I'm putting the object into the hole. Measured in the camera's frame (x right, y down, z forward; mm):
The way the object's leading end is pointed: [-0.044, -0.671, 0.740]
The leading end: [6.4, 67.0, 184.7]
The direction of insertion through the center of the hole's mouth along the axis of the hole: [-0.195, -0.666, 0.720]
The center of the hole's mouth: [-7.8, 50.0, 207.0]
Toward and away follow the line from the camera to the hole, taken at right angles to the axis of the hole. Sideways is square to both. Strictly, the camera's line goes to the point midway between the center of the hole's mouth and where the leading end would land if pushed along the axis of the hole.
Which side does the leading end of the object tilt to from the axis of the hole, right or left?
Right
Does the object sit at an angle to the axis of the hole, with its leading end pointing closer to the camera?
No
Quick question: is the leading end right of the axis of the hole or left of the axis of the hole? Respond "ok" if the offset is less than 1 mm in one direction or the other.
Right
